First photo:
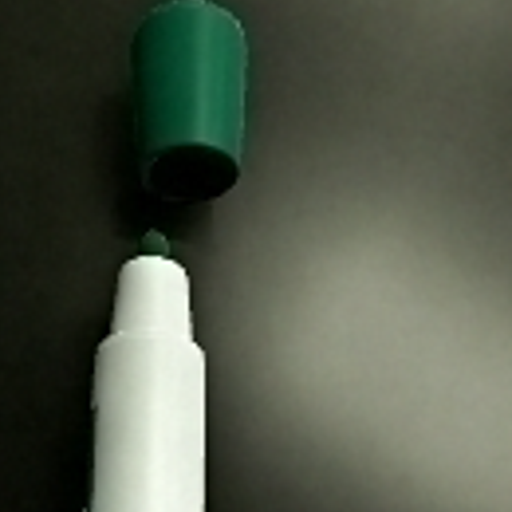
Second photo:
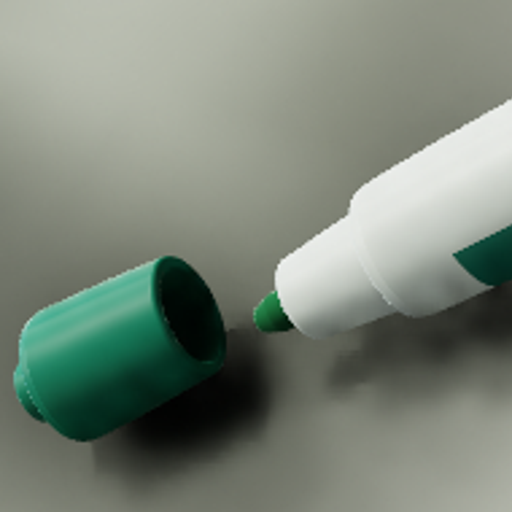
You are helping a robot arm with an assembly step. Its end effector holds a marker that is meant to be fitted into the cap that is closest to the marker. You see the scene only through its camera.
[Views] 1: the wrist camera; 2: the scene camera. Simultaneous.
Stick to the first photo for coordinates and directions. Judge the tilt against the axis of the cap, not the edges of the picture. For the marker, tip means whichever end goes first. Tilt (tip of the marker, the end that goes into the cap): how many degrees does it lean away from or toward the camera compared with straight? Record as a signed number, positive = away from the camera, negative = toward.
6.1°
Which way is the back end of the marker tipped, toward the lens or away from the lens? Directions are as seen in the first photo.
Toward the lens
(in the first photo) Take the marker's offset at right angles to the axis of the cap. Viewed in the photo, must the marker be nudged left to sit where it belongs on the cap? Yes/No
No
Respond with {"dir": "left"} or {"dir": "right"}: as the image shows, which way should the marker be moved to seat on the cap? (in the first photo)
{"dir": "right"}
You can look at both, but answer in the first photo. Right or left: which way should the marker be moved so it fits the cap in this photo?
right
